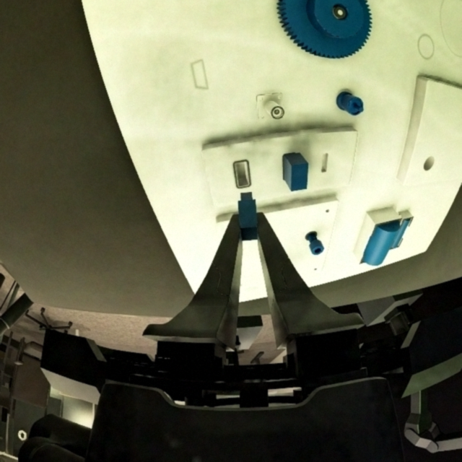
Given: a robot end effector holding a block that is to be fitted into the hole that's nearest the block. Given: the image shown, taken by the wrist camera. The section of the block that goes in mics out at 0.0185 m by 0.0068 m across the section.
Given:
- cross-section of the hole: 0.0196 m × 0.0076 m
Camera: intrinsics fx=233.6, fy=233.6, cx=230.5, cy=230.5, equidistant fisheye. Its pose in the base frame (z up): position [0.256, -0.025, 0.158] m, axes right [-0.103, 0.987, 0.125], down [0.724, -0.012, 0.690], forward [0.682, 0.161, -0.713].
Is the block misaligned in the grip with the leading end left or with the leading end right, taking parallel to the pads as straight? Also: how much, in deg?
0°
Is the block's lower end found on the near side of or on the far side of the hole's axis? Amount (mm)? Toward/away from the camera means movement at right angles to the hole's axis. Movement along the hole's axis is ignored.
2 mm to the far side
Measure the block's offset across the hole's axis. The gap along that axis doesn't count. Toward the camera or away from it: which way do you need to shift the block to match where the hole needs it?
Toward
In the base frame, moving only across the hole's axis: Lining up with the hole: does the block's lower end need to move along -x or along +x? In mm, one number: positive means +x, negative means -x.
-3
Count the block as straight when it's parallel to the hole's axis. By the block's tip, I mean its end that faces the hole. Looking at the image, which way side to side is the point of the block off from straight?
Right
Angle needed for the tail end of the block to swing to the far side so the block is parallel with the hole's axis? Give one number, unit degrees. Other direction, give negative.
+2
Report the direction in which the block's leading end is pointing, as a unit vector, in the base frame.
[-0.01, 0.14, -0.99]
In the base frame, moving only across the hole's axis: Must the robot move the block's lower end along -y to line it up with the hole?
No
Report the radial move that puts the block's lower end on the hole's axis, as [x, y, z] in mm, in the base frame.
[-2.8, 1.7, 0.0]
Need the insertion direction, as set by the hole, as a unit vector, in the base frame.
[0.00, 0.00, -1.00]
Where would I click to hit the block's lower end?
(247, 204)
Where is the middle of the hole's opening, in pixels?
(242, 174)
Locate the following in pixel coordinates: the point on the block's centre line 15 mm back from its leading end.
(248, 220)
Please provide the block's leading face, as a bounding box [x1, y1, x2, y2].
[240, 191, 254, 216]
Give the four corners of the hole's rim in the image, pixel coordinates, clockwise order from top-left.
(235, 163), (246, 161), (248, 184), (238, 186)
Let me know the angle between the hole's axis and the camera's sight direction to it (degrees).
32
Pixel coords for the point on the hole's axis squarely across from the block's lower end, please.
(250, 200)
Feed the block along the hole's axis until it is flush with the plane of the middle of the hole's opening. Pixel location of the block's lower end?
(239, 177)
